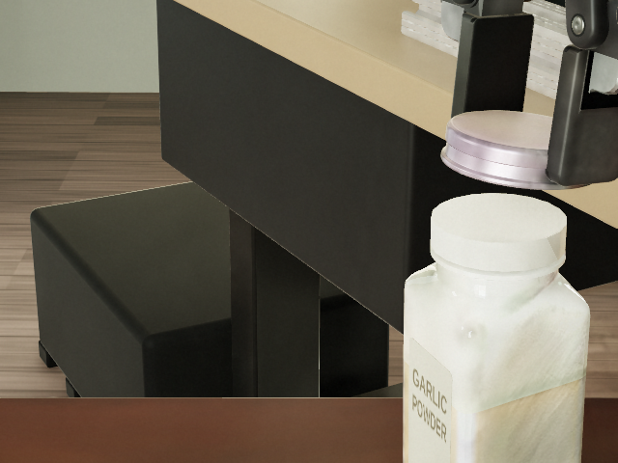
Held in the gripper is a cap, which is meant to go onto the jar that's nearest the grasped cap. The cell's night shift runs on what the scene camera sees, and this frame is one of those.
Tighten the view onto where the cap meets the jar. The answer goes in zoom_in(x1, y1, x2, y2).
zoom_in(288, 20, 618, 350)
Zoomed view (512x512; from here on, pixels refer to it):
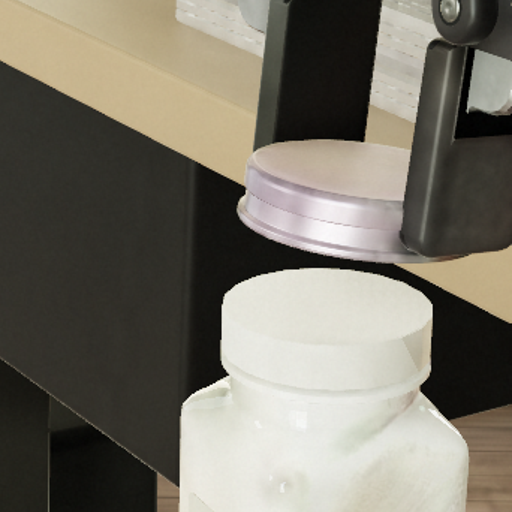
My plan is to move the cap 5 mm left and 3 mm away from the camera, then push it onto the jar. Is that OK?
No. Swing the cap's tail end 4° left and 4° toward the camera, pivoting on its lower end. Then make that move, and slide it straight on.
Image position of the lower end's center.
(359, 227)
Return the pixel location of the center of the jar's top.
(327, 305)
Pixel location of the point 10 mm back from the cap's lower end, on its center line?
(365, 173)
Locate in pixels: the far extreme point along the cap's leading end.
(359, 195)
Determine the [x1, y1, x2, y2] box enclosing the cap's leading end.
[236, 192, 483, 265]
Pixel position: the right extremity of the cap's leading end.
(484, 241)
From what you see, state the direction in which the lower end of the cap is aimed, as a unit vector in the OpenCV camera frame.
[-0.08, 0.94, 0.32]
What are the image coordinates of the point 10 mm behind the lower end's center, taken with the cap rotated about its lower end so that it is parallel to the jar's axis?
(361, 174)
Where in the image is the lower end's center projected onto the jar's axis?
(330, 220)
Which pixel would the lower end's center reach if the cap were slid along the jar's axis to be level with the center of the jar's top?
(355, 312)
